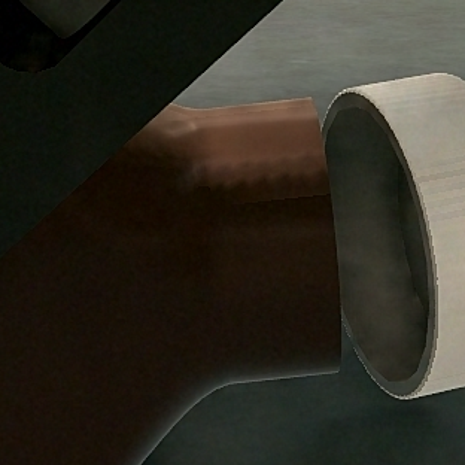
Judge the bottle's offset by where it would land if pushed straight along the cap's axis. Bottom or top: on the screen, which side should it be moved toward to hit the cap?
bottom
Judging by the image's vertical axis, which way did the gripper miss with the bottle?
Up
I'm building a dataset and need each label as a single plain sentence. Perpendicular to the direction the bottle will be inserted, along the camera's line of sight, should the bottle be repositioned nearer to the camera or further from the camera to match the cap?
It should be repositioned further from the camera.
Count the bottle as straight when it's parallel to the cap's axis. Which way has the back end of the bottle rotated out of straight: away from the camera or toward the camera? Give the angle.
Away from the camera, 13°
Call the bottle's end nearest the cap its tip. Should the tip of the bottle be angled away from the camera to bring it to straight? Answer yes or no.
yes
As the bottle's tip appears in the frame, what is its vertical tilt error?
Tip tilted down
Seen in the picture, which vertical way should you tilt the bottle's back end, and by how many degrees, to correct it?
Down, 5°
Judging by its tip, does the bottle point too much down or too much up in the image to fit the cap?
down
